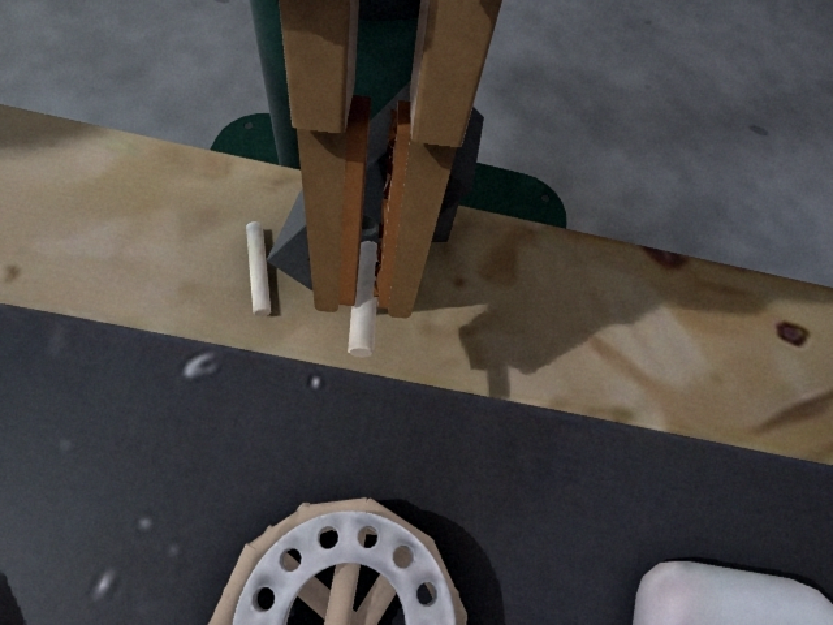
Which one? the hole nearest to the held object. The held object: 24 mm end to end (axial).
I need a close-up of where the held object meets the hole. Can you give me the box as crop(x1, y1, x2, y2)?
crop(270, 90, 540, 360)
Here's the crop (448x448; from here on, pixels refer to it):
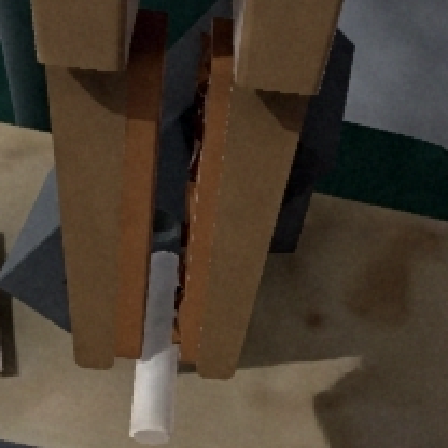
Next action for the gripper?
Tilt the held object's back end 11 degrees left and 7 degrees towards the camera, pivoting on its leading end. Shift the held object 3 mm left and 3 mm away from the camera. Then push it straight in.
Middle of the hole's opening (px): x=154, y=225
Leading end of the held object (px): x=164, y=261
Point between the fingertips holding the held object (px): x=158, y=330
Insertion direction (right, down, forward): [0.17, -0.77, 0.62]
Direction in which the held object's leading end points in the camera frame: [0.02, -0.88, 0.48]
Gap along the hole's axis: 9 mm
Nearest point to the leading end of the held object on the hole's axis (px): x=138, y=272
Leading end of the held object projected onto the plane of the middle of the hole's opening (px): x=179, y=213
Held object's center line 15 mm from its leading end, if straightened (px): x=134, y=354
